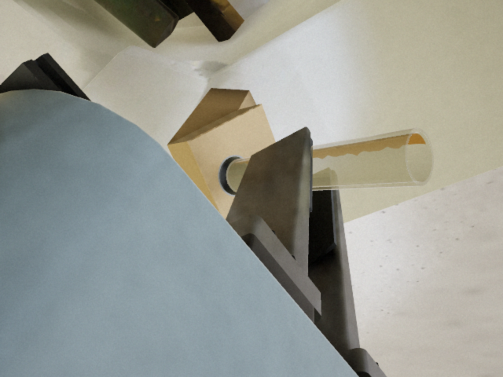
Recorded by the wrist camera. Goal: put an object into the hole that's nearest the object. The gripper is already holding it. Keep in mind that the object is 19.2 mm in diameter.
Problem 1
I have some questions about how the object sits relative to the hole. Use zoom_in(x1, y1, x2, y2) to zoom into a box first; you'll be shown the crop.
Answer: zoom_in(180, 100, 330, 250)
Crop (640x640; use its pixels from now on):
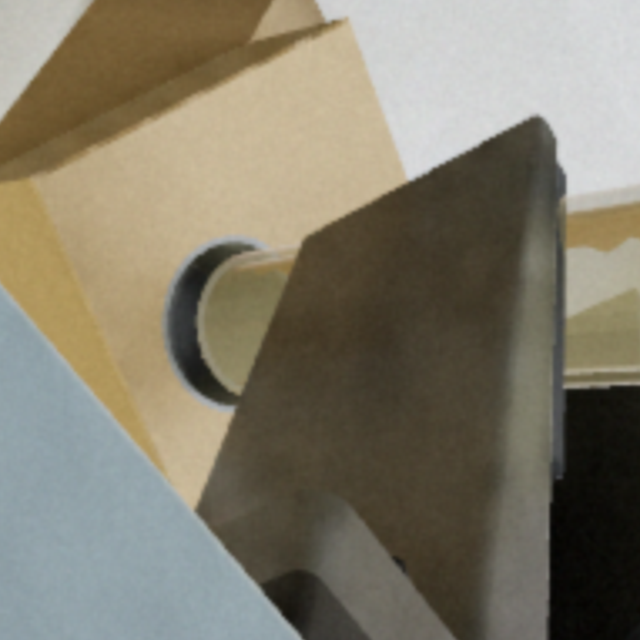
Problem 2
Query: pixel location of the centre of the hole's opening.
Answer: (237, 324)
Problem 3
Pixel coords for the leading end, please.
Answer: (257, 325)
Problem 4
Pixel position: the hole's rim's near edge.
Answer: (167, 324)
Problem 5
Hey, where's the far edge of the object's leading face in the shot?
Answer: (315, 325)
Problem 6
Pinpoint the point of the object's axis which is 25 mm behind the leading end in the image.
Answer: (384, 312)
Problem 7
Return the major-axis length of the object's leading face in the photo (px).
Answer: 148
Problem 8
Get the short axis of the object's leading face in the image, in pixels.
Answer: 119
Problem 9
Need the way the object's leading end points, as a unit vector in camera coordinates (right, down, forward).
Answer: [-0.61, 0.04, 0.79]
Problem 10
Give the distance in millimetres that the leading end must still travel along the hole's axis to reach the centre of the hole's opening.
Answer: 9.4 mm
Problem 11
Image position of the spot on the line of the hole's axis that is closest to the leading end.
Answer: (279, 324)
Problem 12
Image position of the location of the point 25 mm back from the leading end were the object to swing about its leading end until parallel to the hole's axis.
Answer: (385, 325)
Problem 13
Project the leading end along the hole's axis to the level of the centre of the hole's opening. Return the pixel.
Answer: (216, 326)
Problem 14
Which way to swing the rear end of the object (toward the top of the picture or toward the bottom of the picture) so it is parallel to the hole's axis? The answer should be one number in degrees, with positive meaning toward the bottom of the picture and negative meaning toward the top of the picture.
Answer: 3.5
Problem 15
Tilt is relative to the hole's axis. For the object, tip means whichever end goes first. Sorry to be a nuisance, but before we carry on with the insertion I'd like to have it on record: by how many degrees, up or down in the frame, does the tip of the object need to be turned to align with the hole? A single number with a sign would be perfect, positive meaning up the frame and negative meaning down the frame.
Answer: +3.5°
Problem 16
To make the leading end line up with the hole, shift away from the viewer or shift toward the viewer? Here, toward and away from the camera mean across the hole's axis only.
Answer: Away
